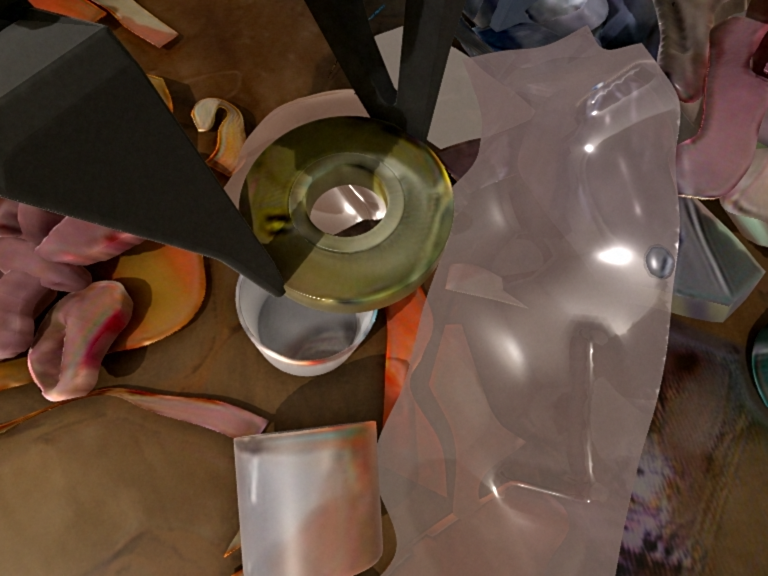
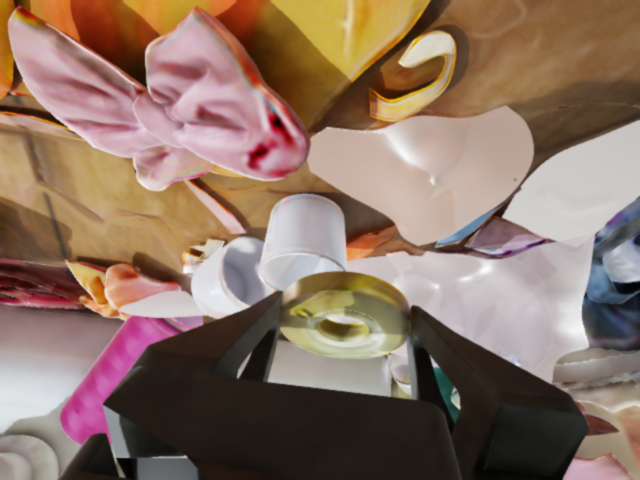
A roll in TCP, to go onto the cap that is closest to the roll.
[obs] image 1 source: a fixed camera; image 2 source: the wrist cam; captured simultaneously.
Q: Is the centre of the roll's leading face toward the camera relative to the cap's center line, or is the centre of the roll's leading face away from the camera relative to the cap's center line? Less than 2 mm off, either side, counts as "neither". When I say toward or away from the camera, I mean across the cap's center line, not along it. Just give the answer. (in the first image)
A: away

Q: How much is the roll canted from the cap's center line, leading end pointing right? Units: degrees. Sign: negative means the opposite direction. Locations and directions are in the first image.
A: 8.9

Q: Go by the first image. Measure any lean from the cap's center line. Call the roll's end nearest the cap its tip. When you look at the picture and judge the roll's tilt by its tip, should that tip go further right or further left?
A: The tip should go further left.

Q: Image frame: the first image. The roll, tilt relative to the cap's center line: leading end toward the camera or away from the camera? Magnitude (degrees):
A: toward, 1.2°

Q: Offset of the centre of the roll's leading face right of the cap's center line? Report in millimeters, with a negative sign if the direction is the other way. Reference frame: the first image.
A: 8.8

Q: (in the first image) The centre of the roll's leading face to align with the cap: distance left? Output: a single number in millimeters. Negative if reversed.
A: 8.8
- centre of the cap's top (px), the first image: (309, 293)
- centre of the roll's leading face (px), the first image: (348, 218)
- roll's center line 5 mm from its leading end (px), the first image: (347, 209)
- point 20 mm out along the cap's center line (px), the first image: (309, 270)
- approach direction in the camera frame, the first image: [-0.16, 0.33, 0.93]
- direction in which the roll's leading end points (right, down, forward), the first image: [-0.01, 0.36, 0.93]
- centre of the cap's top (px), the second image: (303, 277)
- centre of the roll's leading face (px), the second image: (344, 310)
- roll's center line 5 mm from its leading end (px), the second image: (343, 320)
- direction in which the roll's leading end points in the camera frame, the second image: [0.11, -0.73, 0.68]
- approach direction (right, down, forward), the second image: [0.04, -0.82, 0.57]
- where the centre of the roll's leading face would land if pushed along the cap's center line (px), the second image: (344, 276)
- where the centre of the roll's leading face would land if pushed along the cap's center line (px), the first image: (343, 244)

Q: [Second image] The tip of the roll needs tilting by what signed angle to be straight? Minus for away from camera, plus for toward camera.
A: +8.0°
